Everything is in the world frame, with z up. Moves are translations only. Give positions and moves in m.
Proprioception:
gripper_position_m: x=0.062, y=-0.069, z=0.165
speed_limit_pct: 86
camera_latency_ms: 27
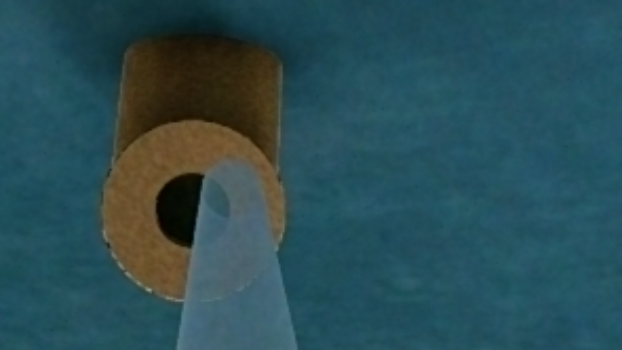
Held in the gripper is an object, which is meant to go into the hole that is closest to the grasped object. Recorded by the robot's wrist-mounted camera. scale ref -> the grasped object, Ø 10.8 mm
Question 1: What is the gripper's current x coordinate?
0.062
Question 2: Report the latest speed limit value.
86%
